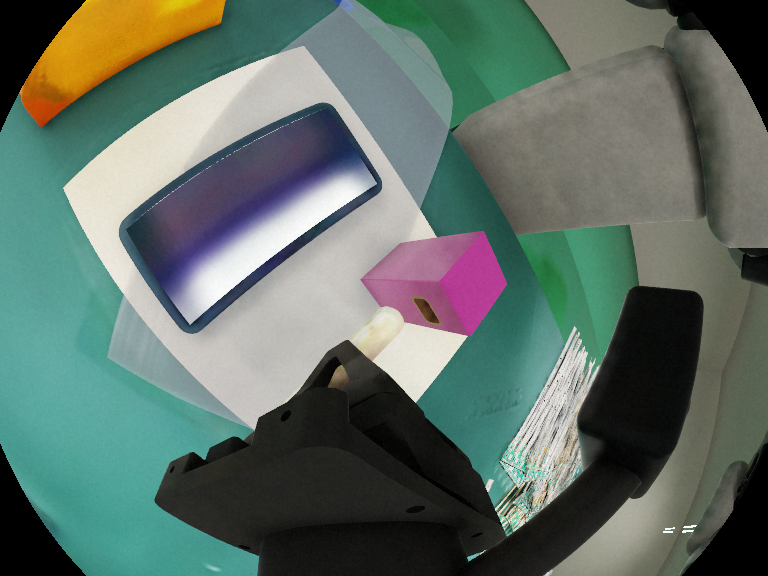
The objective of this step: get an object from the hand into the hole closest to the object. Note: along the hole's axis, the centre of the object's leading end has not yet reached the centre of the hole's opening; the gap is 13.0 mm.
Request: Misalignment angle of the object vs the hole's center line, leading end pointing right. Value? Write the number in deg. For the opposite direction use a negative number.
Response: +1

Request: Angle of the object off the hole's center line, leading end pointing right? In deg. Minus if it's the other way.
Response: +1

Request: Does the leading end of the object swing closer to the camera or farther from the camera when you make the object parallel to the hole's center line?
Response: Farther

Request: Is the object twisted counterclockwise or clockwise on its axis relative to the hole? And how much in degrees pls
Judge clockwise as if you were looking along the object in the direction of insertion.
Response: Clockwise, 7°

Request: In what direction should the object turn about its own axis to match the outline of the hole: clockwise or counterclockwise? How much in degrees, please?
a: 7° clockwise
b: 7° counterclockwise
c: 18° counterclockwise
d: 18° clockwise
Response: b
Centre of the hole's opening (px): [426, 311]
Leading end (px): [397, 312]
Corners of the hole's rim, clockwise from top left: [412, 298], [425, 299], [441, 324], [427, 321]
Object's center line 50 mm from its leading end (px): [333, 376]
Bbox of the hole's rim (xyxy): [412, 298, 441, 324]
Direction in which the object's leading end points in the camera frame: [0.68, -0.65, 0.32]
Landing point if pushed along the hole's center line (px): [412, 297]
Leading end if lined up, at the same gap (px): [412, 326]
